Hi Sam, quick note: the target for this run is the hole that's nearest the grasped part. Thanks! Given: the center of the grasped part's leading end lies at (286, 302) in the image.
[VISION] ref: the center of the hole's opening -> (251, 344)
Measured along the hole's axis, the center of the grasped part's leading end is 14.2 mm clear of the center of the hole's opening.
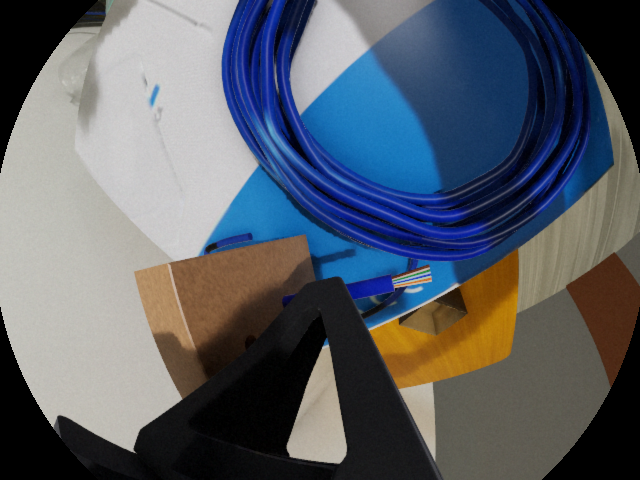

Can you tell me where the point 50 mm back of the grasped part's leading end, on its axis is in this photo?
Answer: (416, 276)

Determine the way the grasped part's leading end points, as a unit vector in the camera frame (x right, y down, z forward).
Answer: [-0.90, 0.26, 0.36]

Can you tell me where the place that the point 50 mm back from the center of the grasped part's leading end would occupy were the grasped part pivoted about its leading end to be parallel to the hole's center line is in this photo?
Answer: (417, 286)

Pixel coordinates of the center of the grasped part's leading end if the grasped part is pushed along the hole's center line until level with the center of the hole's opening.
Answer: (257, 304)

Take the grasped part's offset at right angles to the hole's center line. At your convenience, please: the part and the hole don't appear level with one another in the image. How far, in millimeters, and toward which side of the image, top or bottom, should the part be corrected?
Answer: Toward the bottom, 16.8 mm

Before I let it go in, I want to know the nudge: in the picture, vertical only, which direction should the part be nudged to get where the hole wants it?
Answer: Down

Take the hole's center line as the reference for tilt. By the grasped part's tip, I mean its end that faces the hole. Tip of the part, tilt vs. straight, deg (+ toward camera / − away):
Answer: -4°

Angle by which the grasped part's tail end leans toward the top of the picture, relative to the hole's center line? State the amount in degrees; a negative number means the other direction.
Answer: 3

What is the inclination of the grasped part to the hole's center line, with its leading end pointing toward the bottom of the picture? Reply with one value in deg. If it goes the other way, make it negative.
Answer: 3

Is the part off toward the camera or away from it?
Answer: away

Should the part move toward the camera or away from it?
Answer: toward
